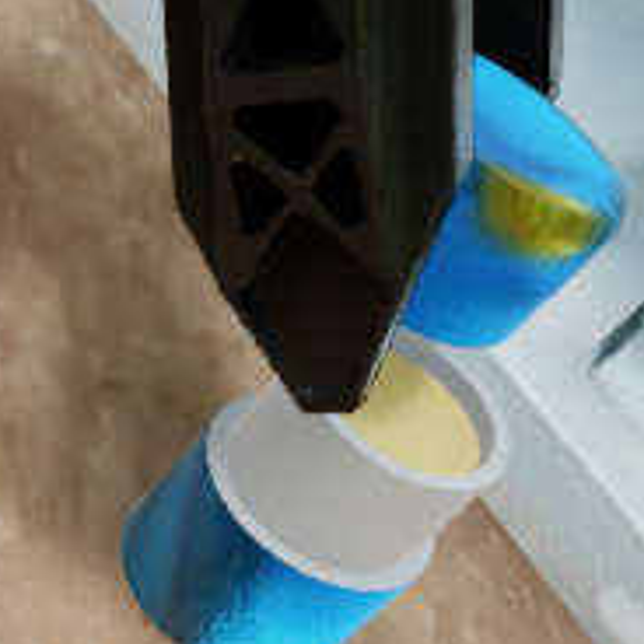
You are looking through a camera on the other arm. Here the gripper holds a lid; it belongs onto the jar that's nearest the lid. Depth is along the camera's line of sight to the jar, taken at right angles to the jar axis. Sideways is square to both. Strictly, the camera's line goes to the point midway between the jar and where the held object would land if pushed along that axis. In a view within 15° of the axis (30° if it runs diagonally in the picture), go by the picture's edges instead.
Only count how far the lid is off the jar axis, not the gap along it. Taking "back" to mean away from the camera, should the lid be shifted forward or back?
forward
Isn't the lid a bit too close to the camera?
No
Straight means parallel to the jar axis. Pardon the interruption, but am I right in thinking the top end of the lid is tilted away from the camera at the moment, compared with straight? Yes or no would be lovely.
Yes
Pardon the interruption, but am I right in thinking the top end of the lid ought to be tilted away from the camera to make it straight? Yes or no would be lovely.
No
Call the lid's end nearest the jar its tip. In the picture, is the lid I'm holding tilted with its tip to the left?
Yes
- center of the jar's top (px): [408, 401]
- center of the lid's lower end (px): [387, 252]
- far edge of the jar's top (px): [453, 352]
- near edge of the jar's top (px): [361, 453]
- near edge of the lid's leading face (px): [347, 292]
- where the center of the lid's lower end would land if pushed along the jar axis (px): [323, 323]
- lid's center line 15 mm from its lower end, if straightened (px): [474, 157]
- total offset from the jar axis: 13.9 mm
